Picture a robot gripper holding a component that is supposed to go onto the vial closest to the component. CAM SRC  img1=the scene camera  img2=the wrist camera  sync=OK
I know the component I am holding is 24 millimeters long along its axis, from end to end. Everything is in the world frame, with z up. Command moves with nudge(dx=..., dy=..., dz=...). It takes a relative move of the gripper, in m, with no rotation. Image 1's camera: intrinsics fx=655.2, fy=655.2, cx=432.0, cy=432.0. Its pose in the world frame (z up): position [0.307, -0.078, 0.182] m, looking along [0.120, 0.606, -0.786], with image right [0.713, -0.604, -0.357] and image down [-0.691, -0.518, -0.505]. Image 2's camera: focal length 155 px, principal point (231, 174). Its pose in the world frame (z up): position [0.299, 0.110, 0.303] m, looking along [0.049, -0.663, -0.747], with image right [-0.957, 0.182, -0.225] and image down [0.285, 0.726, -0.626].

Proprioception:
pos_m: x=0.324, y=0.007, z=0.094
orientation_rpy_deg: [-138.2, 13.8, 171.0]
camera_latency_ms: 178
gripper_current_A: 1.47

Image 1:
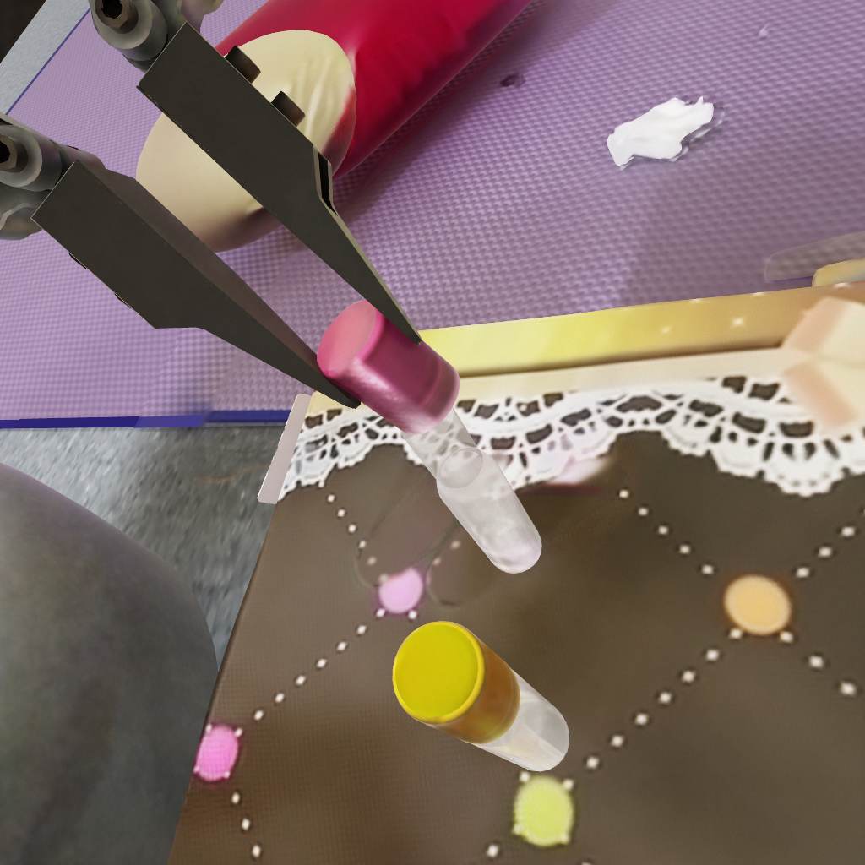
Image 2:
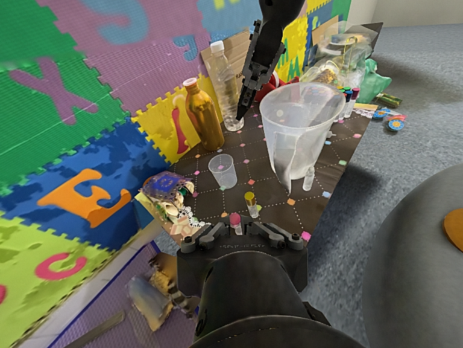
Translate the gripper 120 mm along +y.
nudge(dx=0.000, dy=0.120, dz=0.000)
